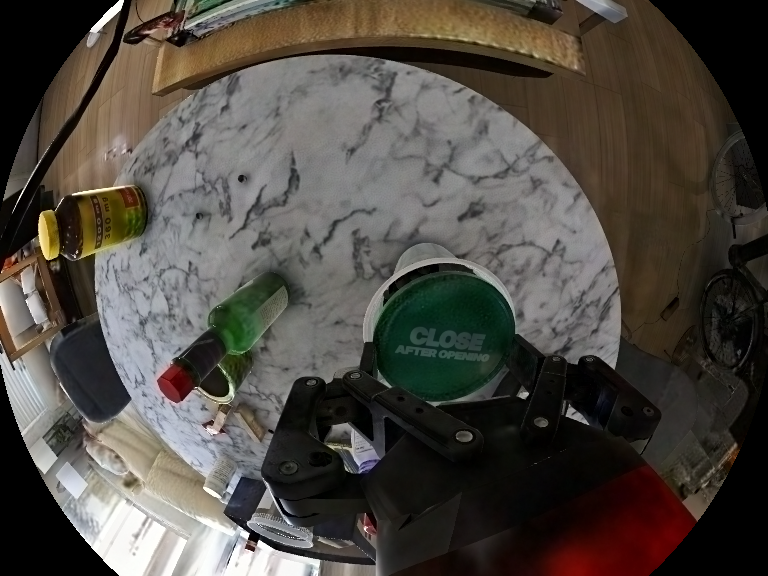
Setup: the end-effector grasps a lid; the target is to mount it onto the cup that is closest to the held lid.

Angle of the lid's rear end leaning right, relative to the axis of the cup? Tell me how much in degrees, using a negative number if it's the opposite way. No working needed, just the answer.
3.6

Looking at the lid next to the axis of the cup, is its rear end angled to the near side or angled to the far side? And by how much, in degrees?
near side, 1.0°
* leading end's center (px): (445, 340)
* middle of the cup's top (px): (441, 336)
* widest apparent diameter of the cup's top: 155 px
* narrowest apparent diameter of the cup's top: 133 px
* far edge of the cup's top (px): (455, 392)
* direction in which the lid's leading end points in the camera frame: [0.01, -0.32, 0.95]
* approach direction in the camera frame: [0.06, -0.36, 0.93]
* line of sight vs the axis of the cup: 32.2°
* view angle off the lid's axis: 32.5°
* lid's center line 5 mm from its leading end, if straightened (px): (446, 345)
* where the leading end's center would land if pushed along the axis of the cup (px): (444, 337)
